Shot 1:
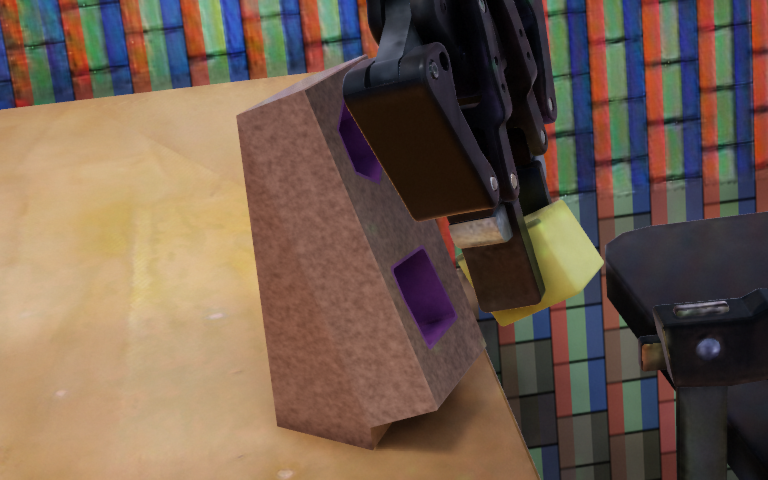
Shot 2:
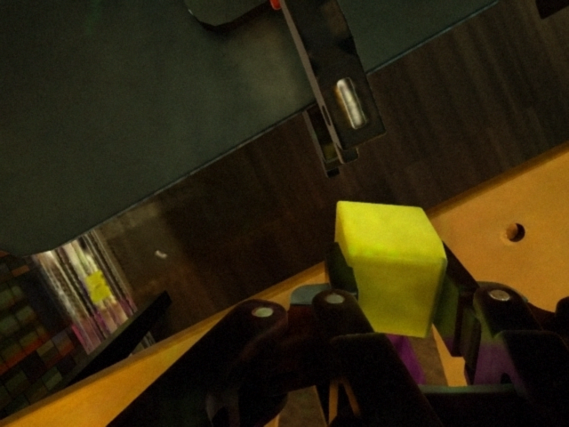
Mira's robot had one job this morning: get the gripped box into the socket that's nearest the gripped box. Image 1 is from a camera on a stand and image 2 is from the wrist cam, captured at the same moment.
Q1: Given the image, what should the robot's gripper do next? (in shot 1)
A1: Tilt the gripped box's rear end 7.4° down in the image and 3.4° away from the camera, pivoting on its leading end. Shift the gripped box 1.8 mm up in the image. Then guide it straight in.
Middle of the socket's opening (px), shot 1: (425, 293)
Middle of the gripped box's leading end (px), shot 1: (489, 279)
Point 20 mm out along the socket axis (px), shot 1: (474, 278)
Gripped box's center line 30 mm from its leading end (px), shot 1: (562, 246)
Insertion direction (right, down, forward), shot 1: [-0.86, 0.28, 0.44]
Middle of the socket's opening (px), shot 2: (372, 360)
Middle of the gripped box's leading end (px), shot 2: (377, 304)
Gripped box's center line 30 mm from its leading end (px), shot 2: (386, 238)
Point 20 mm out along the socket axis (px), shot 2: (375, 319)
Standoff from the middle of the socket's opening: 25.3 mm
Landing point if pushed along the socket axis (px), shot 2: (372, 357)
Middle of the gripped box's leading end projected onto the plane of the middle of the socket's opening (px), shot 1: (426, 298)
